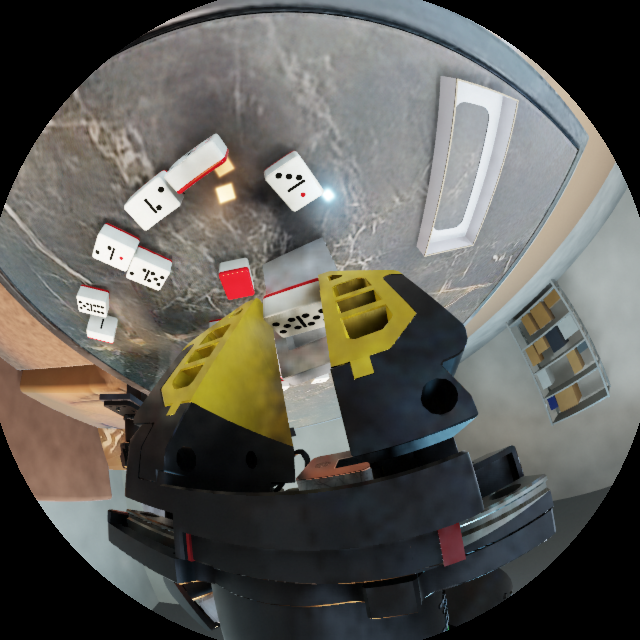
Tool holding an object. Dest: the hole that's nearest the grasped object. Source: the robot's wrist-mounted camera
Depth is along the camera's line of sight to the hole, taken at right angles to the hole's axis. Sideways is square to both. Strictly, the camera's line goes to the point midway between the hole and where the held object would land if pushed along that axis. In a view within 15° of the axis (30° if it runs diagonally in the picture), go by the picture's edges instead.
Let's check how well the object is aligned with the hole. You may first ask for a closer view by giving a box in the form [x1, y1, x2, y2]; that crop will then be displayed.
[250, 260, 370, 380]
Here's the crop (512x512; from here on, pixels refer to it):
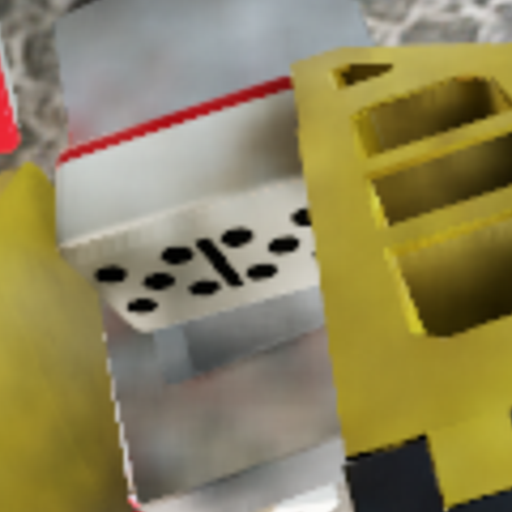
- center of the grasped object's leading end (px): (247, 257)
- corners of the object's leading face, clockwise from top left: (133, 244), (353, 178), (374, 273), (140, 338)
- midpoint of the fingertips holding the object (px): (182, 152)
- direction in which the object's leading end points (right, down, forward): [0.29, 0.46, 0.84]
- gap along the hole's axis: 13 mm
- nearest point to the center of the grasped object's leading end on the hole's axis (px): (228, 238)
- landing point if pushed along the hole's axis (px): (283, 302)
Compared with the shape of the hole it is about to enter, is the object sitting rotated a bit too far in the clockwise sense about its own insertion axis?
Yes
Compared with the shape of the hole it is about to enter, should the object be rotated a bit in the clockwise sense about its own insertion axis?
No
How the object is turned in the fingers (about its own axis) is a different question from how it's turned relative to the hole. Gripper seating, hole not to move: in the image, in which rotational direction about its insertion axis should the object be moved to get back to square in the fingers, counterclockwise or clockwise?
Counterclockwise
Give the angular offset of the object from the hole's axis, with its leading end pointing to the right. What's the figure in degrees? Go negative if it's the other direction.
-2
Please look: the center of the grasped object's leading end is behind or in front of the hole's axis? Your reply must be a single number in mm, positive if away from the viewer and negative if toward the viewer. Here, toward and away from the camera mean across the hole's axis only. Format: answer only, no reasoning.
-4
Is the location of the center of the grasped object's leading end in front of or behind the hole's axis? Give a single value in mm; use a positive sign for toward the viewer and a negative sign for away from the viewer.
4
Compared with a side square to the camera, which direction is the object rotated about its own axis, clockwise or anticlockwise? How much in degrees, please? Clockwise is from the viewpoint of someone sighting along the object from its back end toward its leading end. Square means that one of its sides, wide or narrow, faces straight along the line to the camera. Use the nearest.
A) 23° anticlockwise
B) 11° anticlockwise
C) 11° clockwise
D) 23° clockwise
D
